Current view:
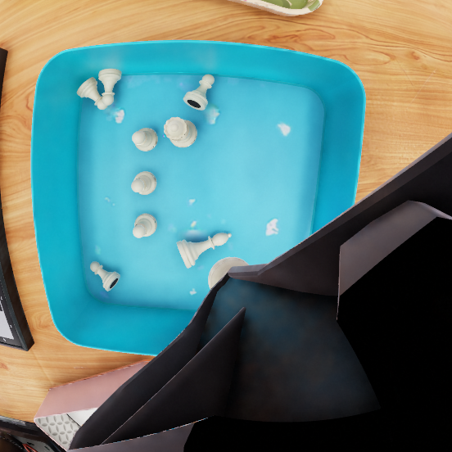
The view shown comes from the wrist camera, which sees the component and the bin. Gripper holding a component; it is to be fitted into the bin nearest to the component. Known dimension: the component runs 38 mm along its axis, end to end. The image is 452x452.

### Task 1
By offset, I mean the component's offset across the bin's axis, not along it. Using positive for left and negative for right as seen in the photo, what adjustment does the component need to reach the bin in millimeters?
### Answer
+26.2 mm

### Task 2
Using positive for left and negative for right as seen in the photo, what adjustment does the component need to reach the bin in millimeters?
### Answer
+26.2 mm

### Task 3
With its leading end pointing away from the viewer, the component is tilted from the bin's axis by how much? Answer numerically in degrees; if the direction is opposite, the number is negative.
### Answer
9.7

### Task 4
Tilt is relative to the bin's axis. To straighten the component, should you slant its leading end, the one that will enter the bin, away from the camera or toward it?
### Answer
toward

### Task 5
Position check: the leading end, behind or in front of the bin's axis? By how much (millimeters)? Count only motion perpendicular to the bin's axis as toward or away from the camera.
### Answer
Behind, 19.0 mm

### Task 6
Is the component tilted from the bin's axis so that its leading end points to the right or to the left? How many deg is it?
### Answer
Left, 8.5°
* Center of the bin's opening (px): (182, 216)
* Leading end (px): (230, 278)
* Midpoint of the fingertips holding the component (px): (257, 277)
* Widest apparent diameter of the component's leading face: 45 px
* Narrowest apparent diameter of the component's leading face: 42 px
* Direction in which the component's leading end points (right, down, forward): [-0.29, -0.15, 0.95]
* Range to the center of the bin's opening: 13.7 cm
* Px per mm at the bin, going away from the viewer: 2.0

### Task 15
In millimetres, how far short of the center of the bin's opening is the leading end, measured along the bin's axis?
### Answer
Can't tell exactly from nearly end-on: roughly 18 to 32 mm. A look from the side would help.
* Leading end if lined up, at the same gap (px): (175, 228)
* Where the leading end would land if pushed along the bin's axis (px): (228, 259)
